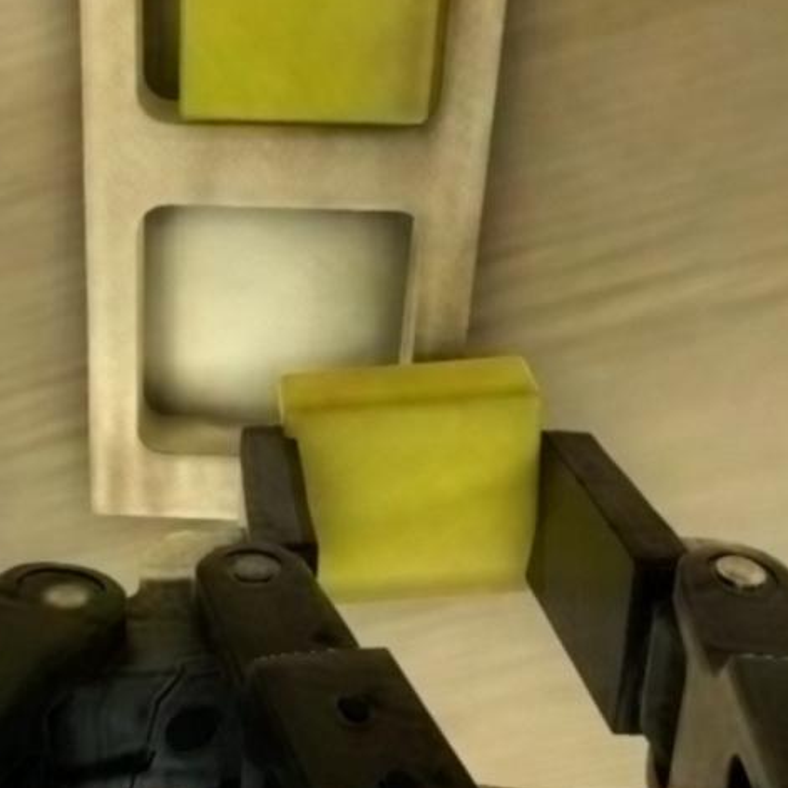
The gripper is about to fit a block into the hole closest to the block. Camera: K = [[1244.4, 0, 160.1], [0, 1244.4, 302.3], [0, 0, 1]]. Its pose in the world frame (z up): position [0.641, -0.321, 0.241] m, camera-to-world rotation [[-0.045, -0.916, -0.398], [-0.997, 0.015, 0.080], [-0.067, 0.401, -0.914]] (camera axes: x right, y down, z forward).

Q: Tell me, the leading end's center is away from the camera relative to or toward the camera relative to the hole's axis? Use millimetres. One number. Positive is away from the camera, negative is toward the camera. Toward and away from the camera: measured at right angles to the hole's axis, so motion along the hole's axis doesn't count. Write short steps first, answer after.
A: Leading end at (401, 460), hole at (275, 338)
Gap along the axis ≈ 9.9 mm
Pushed straight in, it lands at (394, 425)
Its miss has a component of 101.2 px away from the camera
Scale that way ≈ 6.16 px/mm
Offset = 101.2 / 6.16 = 16.4 mm
Answer: +16.4
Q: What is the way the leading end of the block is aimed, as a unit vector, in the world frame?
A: [0.07, 0.04, -1.00]
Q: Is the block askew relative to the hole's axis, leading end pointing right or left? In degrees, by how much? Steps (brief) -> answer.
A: Leading end at (401, 460)
10 mm back along its center line: (413, 504)
If it were straight, that would be at (410, 500)
The difference has a component of 2.6 px right
At about 7.71 px/mm, that's 2.6 / 7.71 = 0.3 mm
Its tail end leans asin(0.3 / 10) = 2° that way, so its leading end points left
Answer: Left, 2°
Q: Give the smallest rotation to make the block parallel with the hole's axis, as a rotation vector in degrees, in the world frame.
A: [-2, 4, 0]
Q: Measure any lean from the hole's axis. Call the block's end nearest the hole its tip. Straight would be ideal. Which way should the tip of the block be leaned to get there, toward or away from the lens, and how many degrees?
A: Away from the lens, 4°
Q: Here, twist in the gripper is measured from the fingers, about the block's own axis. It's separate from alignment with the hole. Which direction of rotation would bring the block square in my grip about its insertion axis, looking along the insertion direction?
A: Clockwise
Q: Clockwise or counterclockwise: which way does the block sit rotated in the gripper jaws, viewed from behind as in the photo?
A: Counterclockwise
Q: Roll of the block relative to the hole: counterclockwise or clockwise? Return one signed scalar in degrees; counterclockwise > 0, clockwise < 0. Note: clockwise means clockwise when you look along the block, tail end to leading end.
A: +6
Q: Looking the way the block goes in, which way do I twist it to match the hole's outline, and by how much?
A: Clockwise, 6°
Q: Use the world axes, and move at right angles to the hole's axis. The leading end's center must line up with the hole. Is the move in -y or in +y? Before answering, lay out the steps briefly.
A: Move right ≈ -15.2 mm, along [0.13, -0.99, 0.00]
Move away from the camera ≈ -16.4 mm, along [-0.99, -0.13, 0.00]
y: -15.2 × -0.99 + -16.4 × -0.13 = 17.2 mm
Answer: +y
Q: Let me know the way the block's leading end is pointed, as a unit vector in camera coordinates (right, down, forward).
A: [0.02, -0.46, 0.89]
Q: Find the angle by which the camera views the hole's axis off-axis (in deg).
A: 25°
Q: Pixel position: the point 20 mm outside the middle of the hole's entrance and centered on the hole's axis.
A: (277, 405)
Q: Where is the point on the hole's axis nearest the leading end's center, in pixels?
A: (276, 369)
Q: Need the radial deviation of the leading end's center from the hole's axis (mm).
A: 22.4 mm
